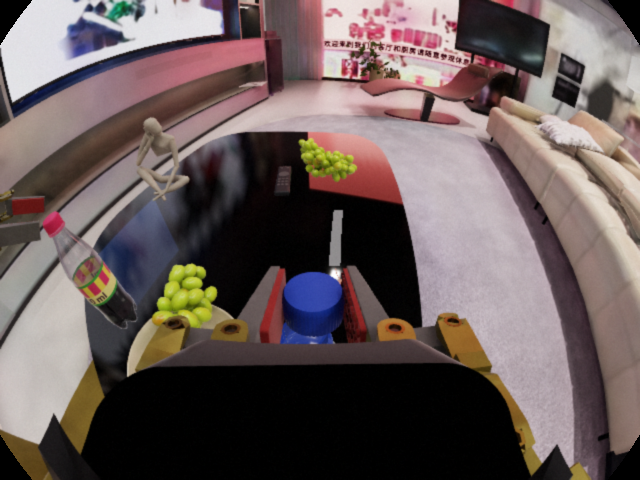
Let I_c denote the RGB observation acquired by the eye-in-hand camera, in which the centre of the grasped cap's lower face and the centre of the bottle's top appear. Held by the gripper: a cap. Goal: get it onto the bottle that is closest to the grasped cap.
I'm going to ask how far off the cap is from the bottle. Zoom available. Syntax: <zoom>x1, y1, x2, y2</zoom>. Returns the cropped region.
<zoom>260, 260, 380, 380</zoom>
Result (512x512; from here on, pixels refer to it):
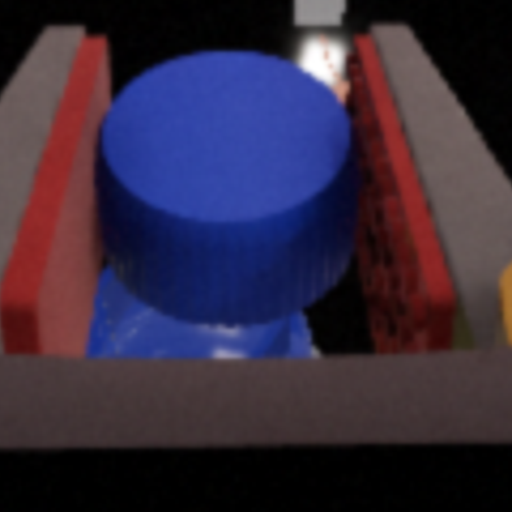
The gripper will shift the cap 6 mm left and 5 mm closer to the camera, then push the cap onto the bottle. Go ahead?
Not yet. Swing the cap's tail end 12° closer to the camera, pivoting on its leading end. Then make that move, and guide it straight on.
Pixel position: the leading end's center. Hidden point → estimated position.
x=229, y=226
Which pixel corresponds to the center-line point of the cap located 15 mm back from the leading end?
x=226, y=136
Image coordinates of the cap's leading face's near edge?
x=241, y=328
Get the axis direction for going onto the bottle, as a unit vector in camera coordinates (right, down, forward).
[0.01, 0.72, 0.69]
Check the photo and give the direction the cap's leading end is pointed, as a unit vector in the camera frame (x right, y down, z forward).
[0.00, 0.84, 0.54]
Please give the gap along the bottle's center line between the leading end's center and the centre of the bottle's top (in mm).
10 mm
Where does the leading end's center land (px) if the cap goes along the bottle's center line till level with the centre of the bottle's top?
x=231, y=266
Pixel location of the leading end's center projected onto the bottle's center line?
x=183, y=264
